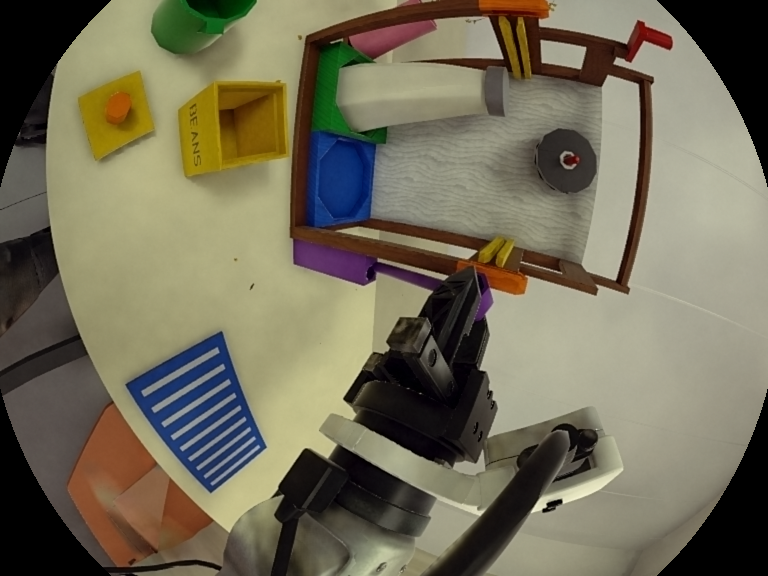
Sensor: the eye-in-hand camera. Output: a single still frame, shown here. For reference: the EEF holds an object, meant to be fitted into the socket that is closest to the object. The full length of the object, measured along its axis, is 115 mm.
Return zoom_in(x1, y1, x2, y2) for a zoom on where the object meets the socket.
zoom_in(330, 210, 430, 310)
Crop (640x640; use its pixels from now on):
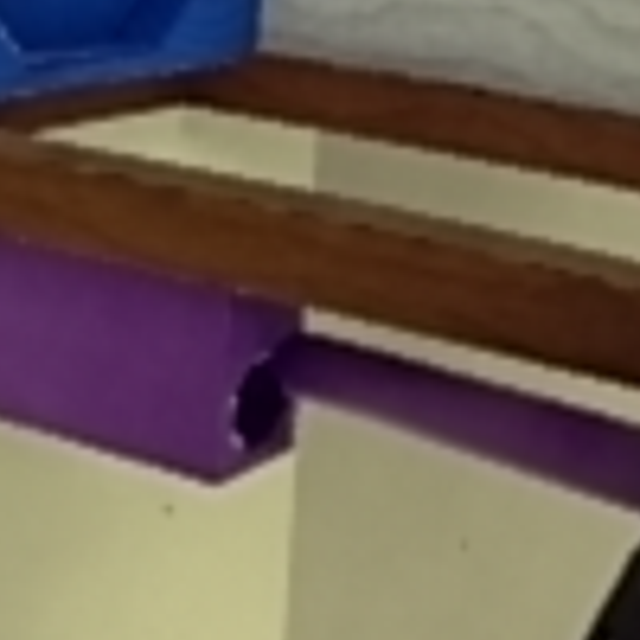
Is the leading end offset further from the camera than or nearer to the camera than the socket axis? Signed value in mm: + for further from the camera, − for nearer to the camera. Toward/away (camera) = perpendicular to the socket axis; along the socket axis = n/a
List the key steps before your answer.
Leading end at [291, 359], socket at [262, 403]
Gap along the axis ≈ 3.5 mm
Pushed straight in, it lands at [269, 353]
Its miss has a component of 6.0 px nearer to the camera
Scale that way ≈ 3.66 px/mm
Offset = 6.0 / 3.66 = 1.6 mm
So: -1.6
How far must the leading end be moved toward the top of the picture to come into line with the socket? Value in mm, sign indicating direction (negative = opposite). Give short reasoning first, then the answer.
Leading end at [291, 359], socket at [262, 403]
Gap along the axis ≈ 3.5 mm
Pushed straight in, it lands at [269, 353]
Its miss has a component of 49.7 px toward the top of the picture
Scale that way ≈ 7.28 px/mm
Offset = 49.7 / 7.28 = 6.8 mm
So: -6.8
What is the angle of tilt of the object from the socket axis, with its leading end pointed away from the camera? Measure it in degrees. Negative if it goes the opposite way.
27
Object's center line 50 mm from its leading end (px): [525, 431]
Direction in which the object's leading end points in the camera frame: [-0.56, -0.23, 0.80]
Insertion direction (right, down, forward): [-0.86, -0.26, 0.45]
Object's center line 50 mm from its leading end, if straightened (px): [630, 449]
